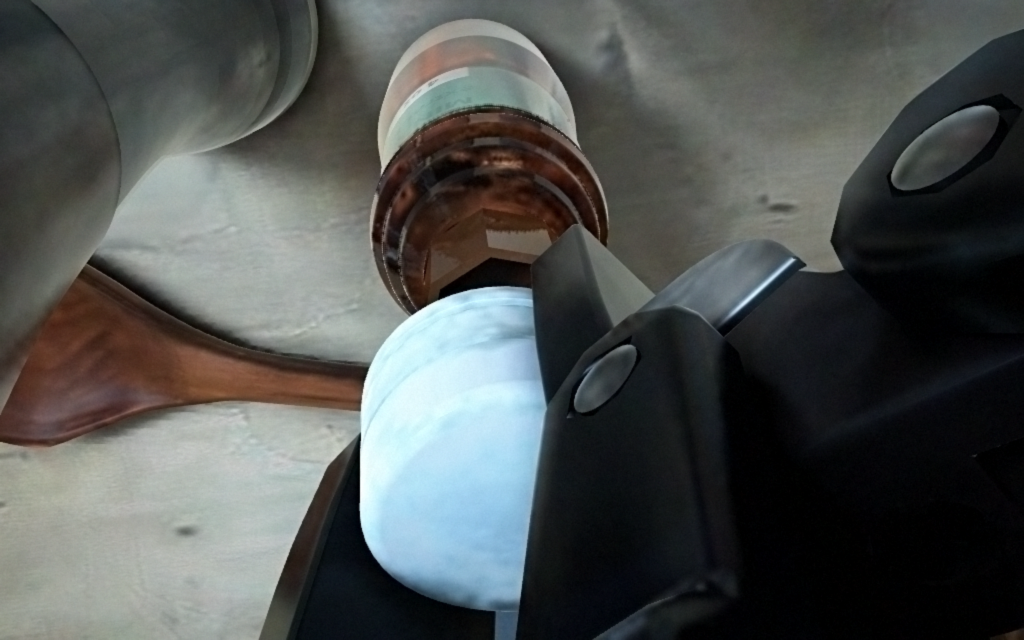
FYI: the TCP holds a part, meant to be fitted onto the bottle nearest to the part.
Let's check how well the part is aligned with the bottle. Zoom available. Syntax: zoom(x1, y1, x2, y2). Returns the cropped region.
zoom(260, 120, 740, 600)
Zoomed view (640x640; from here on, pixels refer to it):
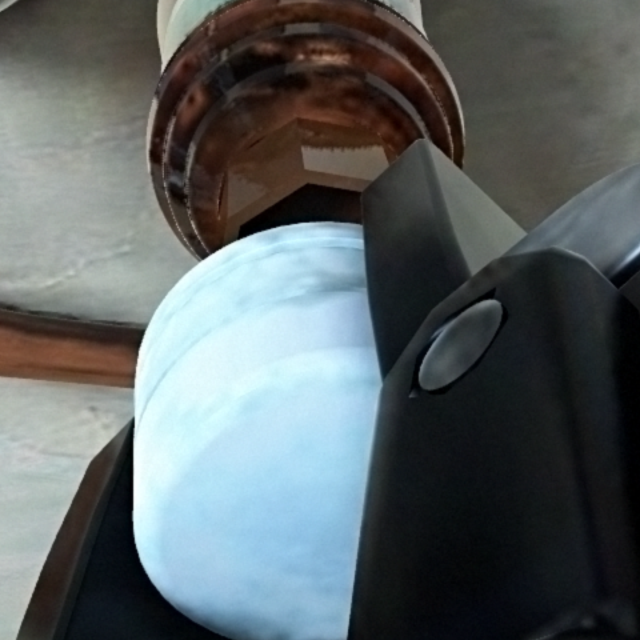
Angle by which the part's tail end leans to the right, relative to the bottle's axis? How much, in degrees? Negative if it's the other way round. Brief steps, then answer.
Leading end at (315, 375)
20 mm back along its center line: (346, 537)
If it were straight, that would be at (334, 534)
The difference has a component of 11.1 px to the right
At about 14.76 px/mm, that's 11.1 / 14.76 = 0.8 mm
Its tail end leans asin(0.8 / 20) = 2° that way, so its leading end points to the left
Answer: 2
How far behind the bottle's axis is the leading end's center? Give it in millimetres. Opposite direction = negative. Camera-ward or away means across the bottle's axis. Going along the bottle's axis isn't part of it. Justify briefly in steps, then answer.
Leading end at (315, 375), bottle at (327, 276)
Gap along the axis ≈ 24.0 mm
Pushed straight on, it lands at (300, 251)
Its miss has a component of 28.3 px toward the viewer
Scale that way ≈ 8.54 px/mm
Offset = 28.3 / 8.54 = 3.3 mm
Answer: -3.3
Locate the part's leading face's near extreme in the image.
(292, 217)
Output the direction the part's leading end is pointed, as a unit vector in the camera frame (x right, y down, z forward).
[-0.12, -0.46, 0.88]
